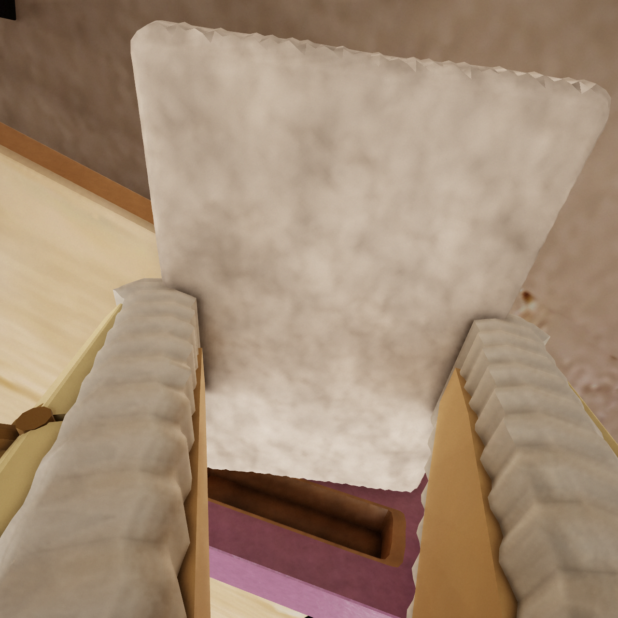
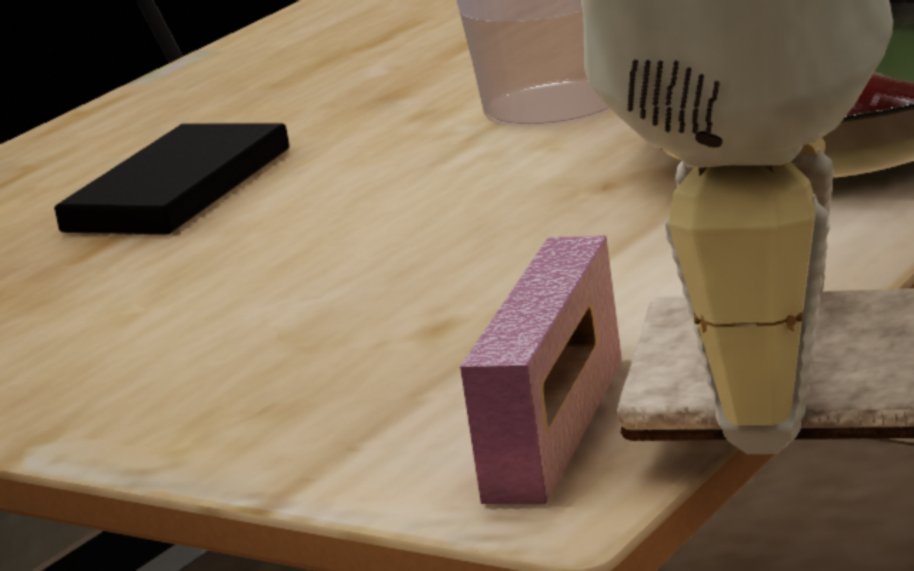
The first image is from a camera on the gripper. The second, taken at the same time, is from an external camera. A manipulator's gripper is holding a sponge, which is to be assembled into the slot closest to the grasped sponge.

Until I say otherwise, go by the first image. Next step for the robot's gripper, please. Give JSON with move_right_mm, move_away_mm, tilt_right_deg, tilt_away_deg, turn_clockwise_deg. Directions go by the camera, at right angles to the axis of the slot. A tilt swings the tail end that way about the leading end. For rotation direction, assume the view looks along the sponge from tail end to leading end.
{"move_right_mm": -2.4, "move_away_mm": -0.3, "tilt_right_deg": 1, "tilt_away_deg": 0, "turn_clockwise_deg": 12}
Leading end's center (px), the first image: (303, 462)
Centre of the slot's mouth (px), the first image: (289, 500)
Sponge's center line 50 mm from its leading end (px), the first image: (324, 339)
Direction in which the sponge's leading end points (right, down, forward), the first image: [-0.11, 0.84, 0.54]
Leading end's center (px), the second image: (633, 366)
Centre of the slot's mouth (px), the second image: (570, 363)
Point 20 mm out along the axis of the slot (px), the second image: (624, 362)
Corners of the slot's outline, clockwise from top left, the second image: (590, 303), (595, 344), (548, 428), (542, 384)
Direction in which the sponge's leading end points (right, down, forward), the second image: [-0.95, 0.03, 0.30]
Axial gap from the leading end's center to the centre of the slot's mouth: 23.6 mm
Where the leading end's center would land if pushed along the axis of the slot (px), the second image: (568, 367)
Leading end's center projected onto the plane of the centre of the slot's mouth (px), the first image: (296, 501)
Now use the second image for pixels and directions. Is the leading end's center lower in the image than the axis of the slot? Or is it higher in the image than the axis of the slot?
Lower
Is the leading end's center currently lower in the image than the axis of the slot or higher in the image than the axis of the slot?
Lower
